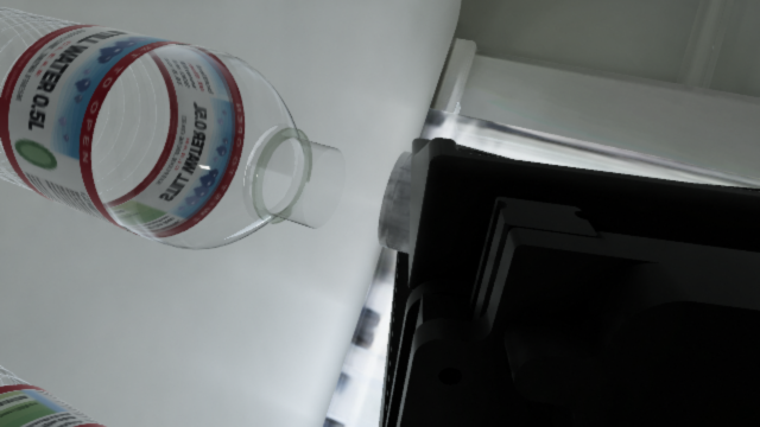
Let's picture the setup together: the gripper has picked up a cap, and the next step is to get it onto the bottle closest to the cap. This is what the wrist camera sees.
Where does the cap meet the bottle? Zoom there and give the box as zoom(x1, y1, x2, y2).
zoom(220, 70, 450, 300)
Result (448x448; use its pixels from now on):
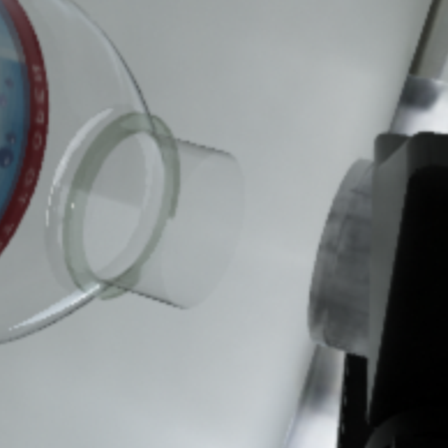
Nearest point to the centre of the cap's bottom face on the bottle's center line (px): (323, 266)
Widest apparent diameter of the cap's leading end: 191 px
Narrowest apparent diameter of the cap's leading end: 42 px
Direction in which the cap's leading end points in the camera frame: [-0.94, -0.25, 0.24]
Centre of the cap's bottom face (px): (340, 251)
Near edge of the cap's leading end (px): (319, 243)

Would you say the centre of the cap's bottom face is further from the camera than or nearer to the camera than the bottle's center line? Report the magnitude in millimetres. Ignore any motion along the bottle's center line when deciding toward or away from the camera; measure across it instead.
6 mm further
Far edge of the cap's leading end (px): (358, 258)

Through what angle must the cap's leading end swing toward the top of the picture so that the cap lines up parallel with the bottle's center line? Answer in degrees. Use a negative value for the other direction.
2

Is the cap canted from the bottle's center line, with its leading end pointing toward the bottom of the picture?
Yes
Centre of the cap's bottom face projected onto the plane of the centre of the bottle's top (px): (154, 197)
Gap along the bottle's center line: 33 mm
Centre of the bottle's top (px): (131, 208)
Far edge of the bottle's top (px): (175, 220)

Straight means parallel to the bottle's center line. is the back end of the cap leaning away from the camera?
yes

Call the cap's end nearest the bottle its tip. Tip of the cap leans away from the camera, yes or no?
No
